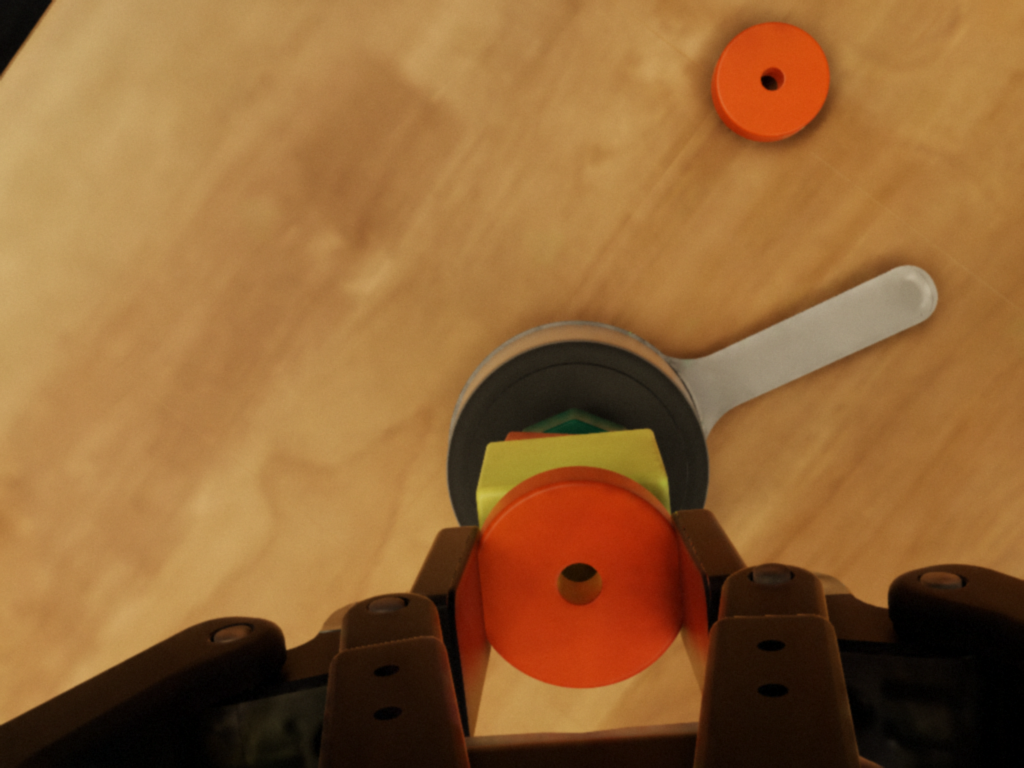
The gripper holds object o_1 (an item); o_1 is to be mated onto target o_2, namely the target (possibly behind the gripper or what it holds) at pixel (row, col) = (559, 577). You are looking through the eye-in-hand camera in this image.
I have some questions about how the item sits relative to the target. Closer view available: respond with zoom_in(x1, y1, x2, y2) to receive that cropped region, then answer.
zoom_in(410, 350, 740, 680)
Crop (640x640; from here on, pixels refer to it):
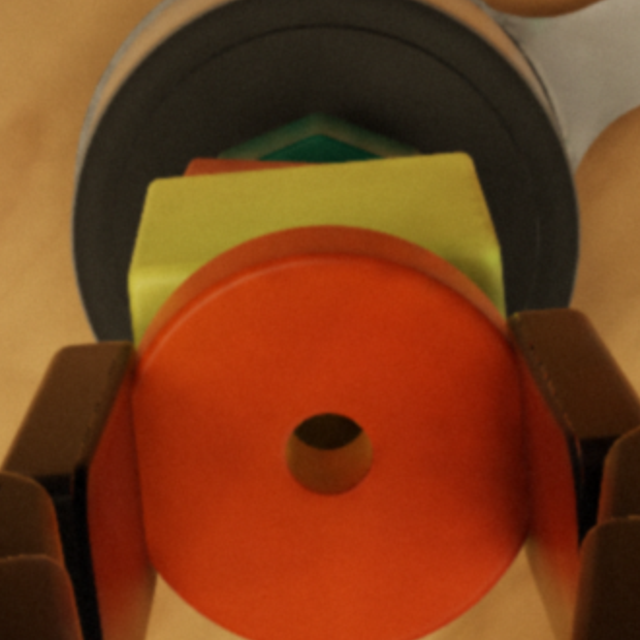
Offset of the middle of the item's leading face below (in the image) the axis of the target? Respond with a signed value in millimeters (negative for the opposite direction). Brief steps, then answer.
Leading end at (327, 417), target at (325, 406)
Gap along the axis ≈ 3.0 mm
Pushed straight on, it lands at (327, 409)
Its miss has a component of 2.7 px toward the bottom of the picture
Scale that way ≈ 10.86 px/mm
Offset = 2.7 / 10.86 = 0.2 mm
So: 0.2
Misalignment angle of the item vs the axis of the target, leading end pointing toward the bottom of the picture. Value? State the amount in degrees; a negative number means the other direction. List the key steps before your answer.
Leading end at (327, 417)
10 mm back along its center line: (329, 461)
If it were straight, that would be at (328, 445)
The difference has a component of 16.5 px toward the bottom of the picture
At about 11.74 px/mm, that's 16.5 / 11.74 = 1.4 mm
Its rear end leans asin(1.4 / 10) = 8° that way, so its leading end points toward the top of the picture
So: -8
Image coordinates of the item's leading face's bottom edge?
(326, 605)
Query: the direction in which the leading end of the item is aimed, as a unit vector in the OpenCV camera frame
[0.05, -0.19, 0.98]
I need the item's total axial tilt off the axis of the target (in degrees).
8
